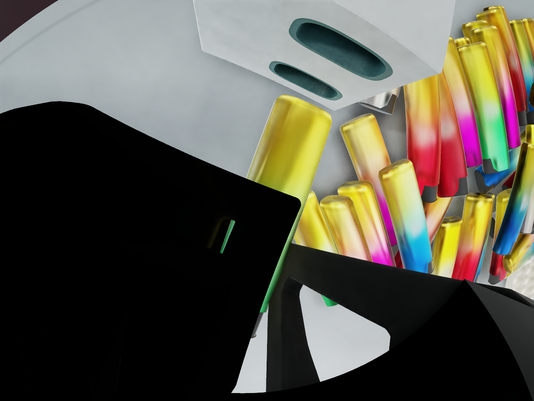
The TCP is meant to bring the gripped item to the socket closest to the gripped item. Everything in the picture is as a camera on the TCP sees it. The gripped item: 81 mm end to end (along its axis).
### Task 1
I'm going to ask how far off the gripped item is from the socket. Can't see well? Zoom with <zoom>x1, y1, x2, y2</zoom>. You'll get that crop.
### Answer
<zoom>210, 0, 430, 220</zoom>
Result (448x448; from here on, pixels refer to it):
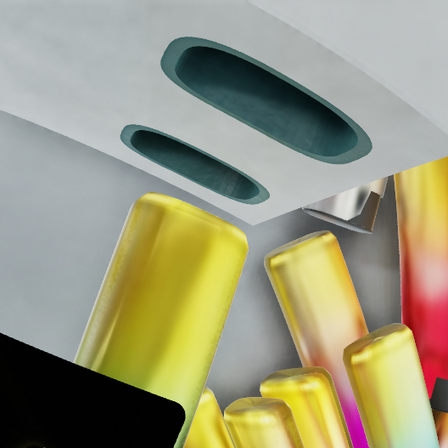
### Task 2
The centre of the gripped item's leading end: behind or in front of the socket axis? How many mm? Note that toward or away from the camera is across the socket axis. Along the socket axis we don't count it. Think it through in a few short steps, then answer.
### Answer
Leading end at [194, 215], socket at [194, 165]
Gap along the axis ≈ 9.2 mm
Pushed straight in, it lands at [213, 170]
Its miss has a component of 3.5 px toward the viewer
Scale that way ≈ 2.03 px/mm
Offset = 3.5 / 2.03 = 1.7 mm
Answer: In front, 1.7 mm
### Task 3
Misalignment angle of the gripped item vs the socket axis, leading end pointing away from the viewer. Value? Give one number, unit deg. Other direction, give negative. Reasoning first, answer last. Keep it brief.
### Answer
If it were straight, the gripped item would be seen about 74° from end-on
It's seen about 67° from end-on
Its tail end leans 74 - 67 = 7° toward the viewer, so its leading end points away from the viewer
Answer: 7
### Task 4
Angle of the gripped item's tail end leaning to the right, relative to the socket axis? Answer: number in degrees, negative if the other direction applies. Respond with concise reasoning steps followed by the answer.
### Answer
Leading end at [194, 215]
30 mm back along its center line: [136, 382]
If it were straight, that would be at [124, 378]
The difference has a component of 12.2 px to the right
At about 6.16 px/mm, that's 12.2 / 6.16 = 2.0 mm
Its tail end leans asin(2.0 / 30) = 4° that way, so its leading end points to the left
Answer: 4
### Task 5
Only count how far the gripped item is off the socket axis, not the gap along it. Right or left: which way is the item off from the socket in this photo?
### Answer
It's off to the right.
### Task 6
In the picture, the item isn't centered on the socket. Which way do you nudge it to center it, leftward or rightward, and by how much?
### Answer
Leftward, 3.4 mm
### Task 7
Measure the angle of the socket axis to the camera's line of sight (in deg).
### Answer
69°
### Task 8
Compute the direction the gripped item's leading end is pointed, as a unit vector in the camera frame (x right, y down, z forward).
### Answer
[0.33, -0.94, 0.04]
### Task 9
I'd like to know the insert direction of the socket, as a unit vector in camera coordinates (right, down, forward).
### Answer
[0.39, -0.92, -0.08]
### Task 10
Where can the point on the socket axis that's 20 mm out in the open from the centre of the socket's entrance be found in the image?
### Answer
[150, 266]
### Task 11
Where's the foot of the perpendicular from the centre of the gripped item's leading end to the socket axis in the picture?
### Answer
[174, 210]
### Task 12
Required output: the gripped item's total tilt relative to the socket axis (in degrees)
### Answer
8°
